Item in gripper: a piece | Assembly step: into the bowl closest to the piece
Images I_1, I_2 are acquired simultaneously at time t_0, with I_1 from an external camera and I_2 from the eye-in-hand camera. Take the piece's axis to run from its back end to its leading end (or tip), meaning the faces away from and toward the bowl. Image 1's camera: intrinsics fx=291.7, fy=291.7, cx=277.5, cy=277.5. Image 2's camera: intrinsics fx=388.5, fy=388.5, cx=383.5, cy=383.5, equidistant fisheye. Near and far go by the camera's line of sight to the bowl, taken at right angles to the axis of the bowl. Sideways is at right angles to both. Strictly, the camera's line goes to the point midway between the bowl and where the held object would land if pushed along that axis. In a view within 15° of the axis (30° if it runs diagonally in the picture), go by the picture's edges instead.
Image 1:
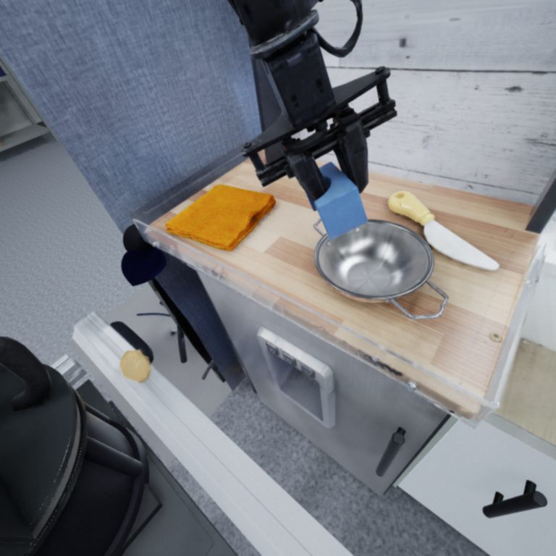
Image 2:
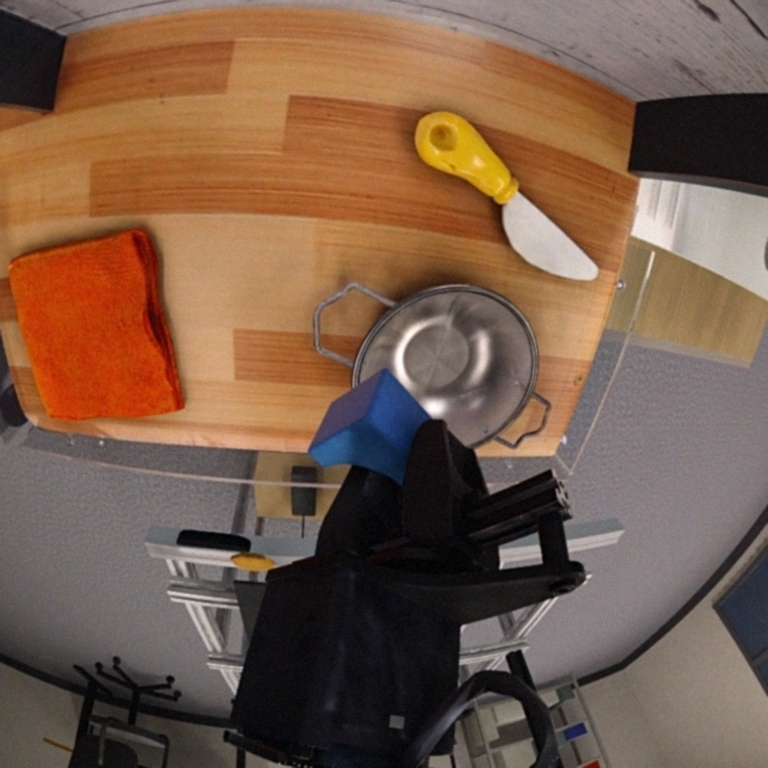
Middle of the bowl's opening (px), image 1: (371, 254)
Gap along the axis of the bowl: 0.0365 m
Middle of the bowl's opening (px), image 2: (451, 381)

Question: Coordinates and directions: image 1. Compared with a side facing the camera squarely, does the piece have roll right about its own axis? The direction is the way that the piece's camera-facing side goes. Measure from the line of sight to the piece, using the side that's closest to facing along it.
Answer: Yes
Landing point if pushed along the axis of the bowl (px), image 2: (391, 391)
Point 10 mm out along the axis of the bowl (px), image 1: (372, 245)
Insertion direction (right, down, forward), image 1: [0.14, 0.68, 0.72]
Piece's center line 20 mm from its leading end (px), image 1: (328, 193)

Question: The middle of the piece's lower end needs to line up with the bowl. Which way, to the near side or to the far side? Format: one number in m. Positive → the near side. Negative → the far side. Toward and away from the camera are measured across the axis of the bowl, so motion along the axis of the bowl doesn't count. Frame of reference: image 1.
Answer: 0.0061
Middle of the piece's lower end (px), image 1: (337, 214)
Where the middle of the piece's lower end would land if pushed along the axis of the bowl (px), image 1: (337, 248)
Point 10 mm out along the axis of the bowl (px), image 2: (457, 391)
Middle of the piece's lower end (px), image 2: (405, 436)
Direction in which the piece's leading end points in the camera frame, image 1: [0.44, 0.68, 0.59]
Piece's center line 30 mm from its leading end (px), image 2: (392, 491)

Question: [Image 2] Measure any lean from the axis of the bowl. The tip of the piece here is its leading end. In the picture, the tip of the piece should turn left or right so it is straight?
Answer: left
